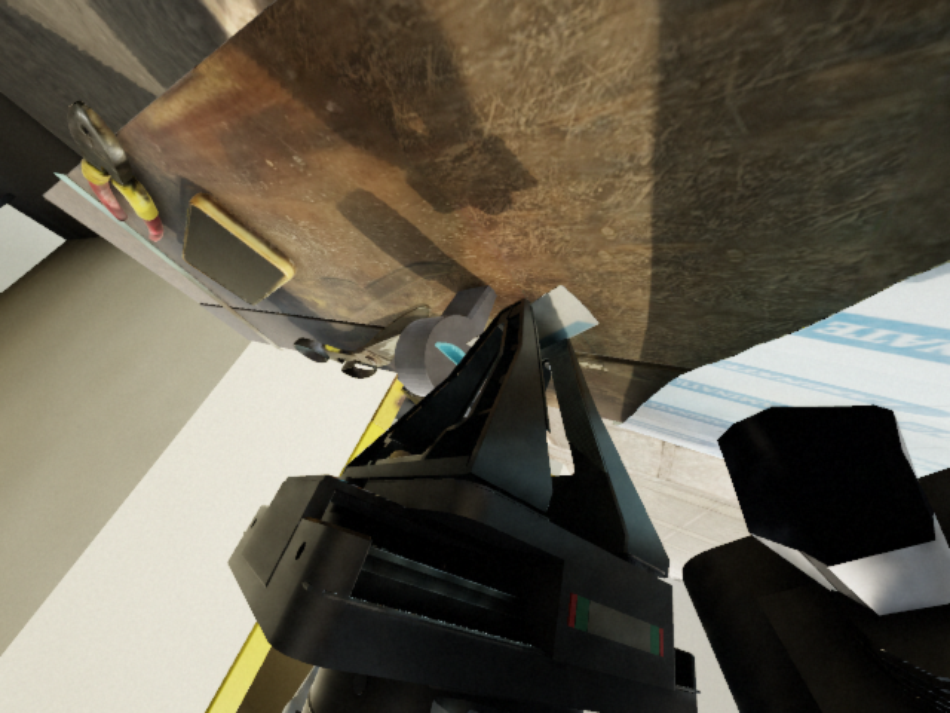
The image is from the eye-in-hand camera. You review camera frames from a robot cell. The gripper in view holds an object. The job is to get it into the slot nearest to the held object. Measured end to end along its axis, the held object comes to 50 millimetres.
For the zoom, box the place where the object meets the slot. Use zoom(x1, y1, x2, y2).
zoom(380, 270, 620, 510)
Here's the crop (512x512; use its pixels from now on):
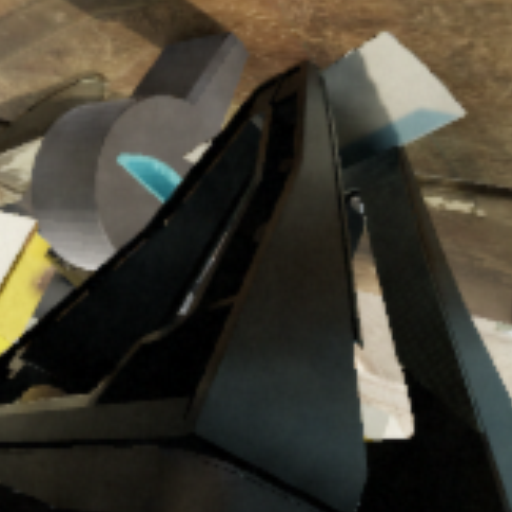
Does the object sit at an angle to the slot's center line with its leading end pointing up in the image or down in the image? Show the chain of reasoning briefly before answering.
Leading end at (224, 183)
50 mm back along its center line: (427, 70)
If it were straight, that would be at (447, 181)
The difference has a component of 112.3 px up in the image
At about 6.14 px/mm, that's 112.3 / 6.14 = 18.3 mm
Its rear end leans asin(18.3 / 50) = 21° that way, so its leading end points down in the image
So: down
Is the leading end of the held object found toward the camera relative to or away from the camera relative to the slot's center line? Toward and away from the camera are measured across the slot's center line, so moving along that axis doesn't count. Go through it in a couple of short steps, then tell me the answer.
Leading end at (224, 183), slot at (168, 186)
Gap along the axis ≈ 27.6 mm
Pushed straight in, it lands at (140, 184)
Its miss has a component of 28.3 px toward the camera
Scale that way ≈ 3.12 px/mm
Offset = 28.3 / 3.12 = 9.1 mm
So: toward
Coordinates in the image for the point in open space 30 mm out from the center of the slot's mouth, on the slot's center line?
(260, 186)
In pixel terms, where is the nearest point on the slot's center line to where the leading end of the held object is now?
(252, 186)
